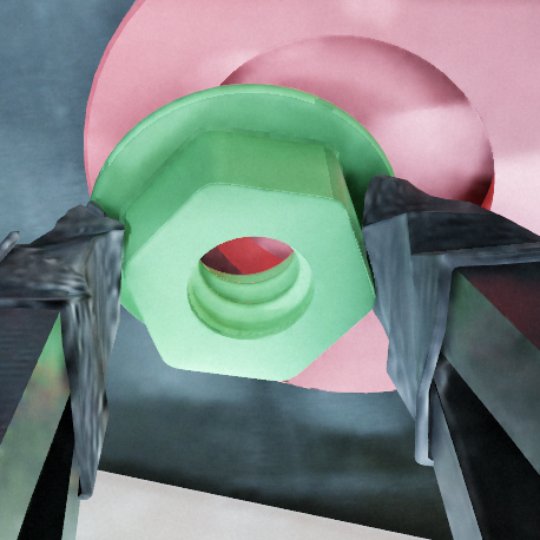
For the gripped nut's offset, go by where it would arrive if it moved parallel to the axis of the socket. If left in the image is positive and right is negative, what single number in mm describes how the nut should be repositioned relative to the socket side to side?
-9.0 mm
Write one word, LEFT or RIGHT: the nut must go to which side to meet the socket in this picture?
RIGHT
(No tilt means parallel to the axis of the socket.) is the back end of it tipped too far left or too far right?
right
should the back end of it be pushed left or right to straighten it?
left
